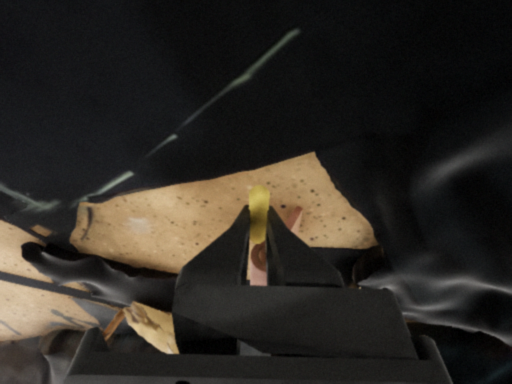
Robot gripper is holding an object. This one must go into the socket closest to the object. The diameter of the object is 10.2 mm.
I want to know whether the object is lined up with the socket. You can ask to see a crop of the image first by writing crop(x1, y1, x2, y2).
crop(210, 170, 320, 280)
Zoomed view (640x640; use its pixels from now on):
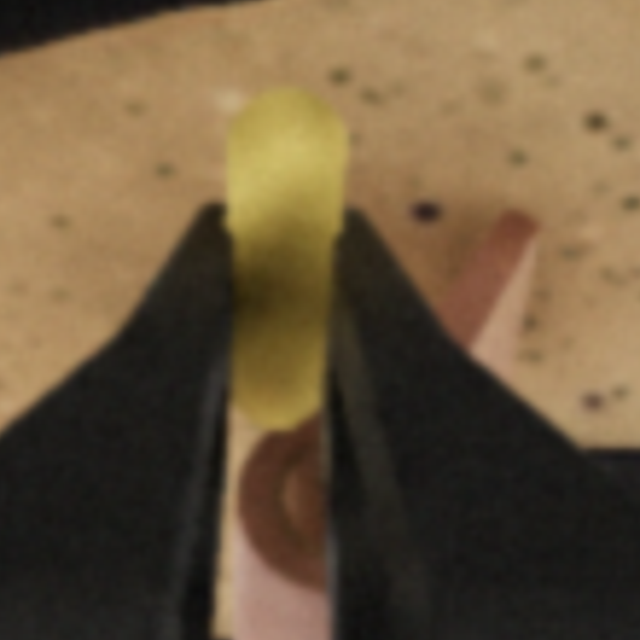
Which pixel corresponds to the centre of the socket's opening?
[344, 497]
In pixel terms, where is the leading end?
[275, 405]
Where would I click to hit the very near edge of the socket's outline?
[342, 552]
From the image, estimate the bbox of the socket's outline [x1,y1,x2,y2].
[283, 445, 405, 552]
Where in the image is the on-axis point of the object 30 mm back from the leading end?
[285, 189]
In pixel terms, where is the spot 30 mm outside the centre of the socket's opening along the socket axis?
[360, 322]
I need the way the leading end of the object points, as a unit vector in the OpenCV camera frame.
[-0.03, 0.73, 0.68]
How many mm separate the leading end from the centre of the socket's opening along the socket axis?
9.0 mm
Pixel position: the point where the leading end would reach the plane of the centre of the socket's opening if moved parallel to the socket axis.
[274, 454]
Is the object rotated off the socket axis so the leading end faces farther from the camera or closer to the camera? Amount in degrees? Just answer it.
closer, 6°
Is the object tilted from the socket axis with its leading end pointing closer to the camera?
yes
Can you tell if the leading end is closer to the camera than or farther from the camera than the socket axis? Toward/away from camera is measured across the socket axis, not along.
farther
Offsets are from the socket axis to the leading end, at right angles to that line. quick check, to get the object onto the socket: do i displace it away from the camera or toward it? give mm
toward the camera, 4.5 mm
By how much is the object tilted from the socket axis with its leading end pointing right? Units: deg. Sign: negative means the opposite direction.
0
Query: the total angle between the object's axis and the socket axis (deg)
6°
